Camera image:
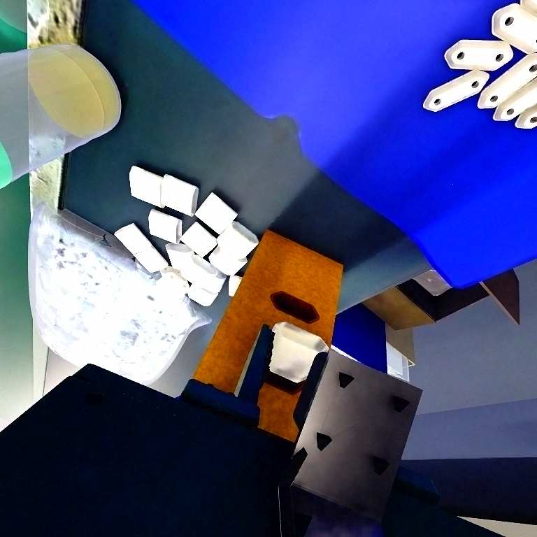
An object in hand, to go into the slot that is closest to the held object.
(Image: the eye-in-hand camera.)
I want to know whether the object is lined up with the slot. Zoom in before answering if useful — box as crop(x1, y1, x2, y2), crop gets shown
crop(240, 330, 340, 430)
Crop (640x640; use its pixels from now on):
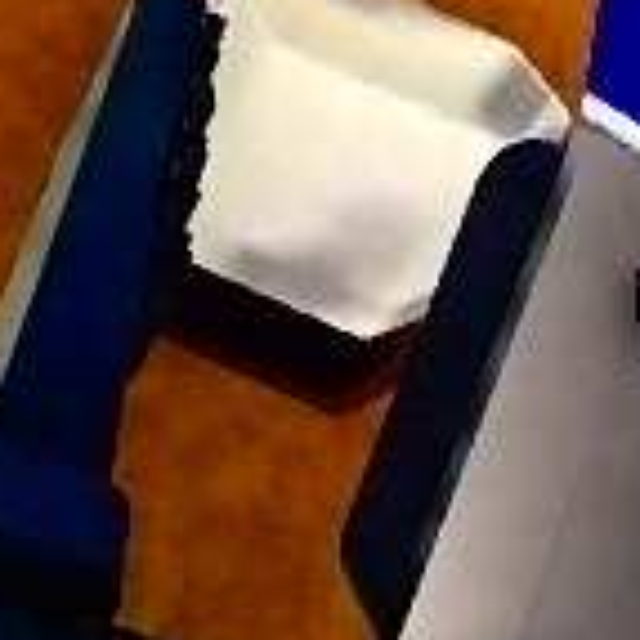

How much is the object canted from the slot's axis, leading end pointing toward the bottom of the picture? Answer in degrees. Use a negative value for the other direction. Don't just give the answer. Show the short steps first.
Leading end at (266, 241)
30 mm back along its center line: (392, 52)
If it were straight, that would be at (382, 121)
The difference has a component of 77.2 px toward the top of the picture
At about 10.15 px/mm, that's 77.2 / 10.15 = 7.6 mm
Its back end leans asin(7.6 / 30) = 15° that way, so its leading end points toward the bottom of the picture
=> +15

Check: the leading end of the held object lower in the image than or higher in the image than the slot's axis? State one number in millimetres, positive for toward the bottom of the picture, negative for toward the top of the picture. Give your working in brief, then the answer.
Leading end at (266, 241), slot at (234, 271)
Gap along the axis ≈ 9.7 mm
Pushed straight in, it lands at (234, 274)
Its miss has a component of 3.3 px toward the bottom of the picture
Scale that way ≈ 9.4 px/mm
Offset = 3.3 / 9.4 = 0.4 mm
=> +0.4

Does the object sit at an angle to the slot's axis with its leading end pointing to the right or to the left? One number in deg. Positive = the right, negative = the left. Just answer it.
-4
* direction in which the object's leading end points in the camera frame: [-0.37, 0.77, 0.52]
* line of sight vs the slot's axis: 28 degrees
